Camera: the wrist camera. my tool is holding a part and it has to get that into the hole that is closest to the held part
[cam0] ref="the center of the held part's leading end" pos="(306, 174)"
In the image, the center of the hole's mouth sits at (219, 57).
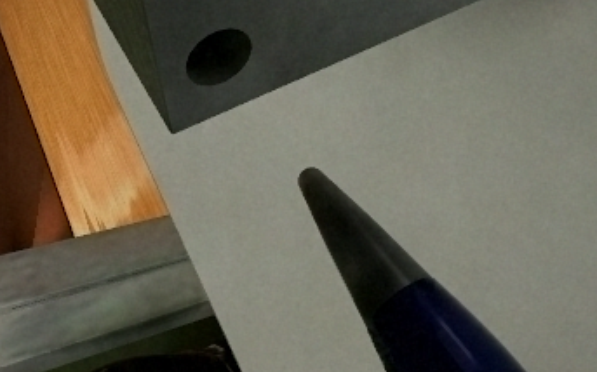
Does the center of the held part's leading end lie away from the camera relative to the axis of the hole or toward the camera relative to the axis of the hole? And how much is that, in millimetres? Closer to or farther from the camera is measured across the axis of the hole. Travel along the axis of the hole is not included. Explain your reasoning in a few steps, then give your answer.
Leading end at (306, 174), hole at (219, 57)
Gap along the axis ≈ 20.0 mm
Pushed straight in, it lands at (230, 67)
Its miss has a component of 14.1 px away from the camera
Scale that way ≈ 5.02 px/mm
Offset = 14.1 / 5.02 = 2.8 mm
Answer: away, 2.8 mm
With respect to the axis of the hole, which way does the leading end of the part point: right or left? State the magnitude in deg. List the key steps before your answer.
Leading end at (306, 174)
20 mm back along its center line: (409, 315)
If it were straight, that would be at (407, 316)
The difference has a component of 1.7 px right
At about 10.12 px/mm, that's 1.7 / 10.12 = 0.2 mm
Its tail end leans asin(0.2 / 20) = 1° that way, so its leading end points left
Answer: left, 1°
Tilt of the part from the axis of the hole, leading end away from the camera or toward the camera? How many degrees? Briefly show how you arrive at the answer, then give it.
If it were straight, the part would be seen about 59° from end-on
It's seen about 60° from end-on
Its tail end leans 60 - 59 = 1° away from the camera, so its leading end points toward the camera
Answer: toward, 1°
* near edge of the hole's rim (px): (204, 37)
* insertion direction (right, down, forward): [-0.51, -0.59, 0.62]
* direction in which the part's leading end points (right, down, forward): [-0.52, -0.59, 0.62]
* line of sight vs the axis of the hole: 48°
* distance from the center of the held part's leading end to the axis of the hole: 2.8 mm
